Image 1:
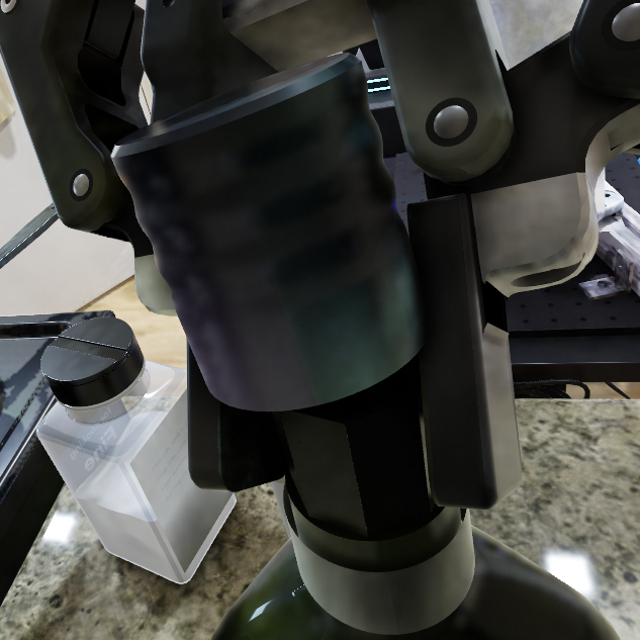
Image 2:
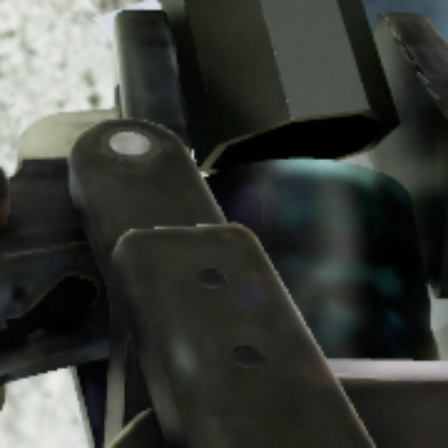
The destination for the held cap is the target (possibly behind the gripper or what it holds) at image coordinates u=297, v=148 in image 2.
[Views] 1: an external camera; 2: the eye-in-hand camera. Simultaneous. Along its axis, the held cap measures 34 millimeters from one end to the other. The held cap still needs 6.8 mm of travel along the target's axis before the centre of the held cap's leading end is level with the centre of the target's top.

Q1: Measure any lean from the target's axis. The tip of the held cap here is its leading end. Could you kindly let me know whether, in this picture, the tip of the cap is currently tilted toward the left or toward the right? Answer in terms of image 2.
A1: The tip is tilted toward the right.
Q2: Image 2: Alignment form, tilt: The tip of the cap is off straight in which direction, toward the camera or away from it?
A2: The tip is off straight by 12.0° away from the camera.
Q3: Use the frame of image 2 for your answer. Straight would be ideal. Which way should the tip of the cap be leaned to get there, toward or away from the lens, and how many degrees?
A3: Toward the lens, 12.0°
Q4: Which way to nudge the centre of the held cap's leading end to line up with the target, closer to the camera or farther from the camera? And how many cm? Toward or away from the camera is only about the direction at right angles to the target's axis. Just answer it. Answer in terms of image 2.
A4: Closer, 0.44 cm
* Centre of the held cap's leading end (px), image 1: (312, 344)
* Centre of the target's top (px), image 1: (344, 357)
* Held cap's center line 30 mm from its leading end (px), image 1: (240, 131)
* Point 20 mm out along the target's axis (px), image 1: (322, 241)
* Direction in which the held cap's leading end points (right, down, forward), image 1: [0.35, 0.87, 0.33]
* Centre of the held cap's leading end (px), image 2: (287, 215)
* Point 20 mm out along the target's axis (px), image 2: (341, 313)
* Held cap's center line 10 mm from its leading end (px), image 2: (295, 293)
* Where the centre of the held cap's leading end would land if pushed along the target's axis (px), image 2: (273, 162)
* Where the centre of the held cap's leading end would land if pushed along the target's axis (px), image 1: (320, 380)
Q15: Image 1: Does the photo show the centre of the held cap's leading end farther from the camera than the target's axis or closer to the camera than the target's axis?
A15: Closer
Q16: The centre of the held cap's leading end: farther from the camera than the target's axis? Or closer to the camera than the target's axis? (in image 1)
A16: Closer
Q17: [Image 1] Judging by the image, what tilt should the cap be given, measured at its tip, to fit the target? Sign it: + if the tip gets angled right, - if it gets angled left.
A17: -5.7°
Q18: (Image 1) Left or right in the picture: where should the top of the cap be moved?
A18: Right
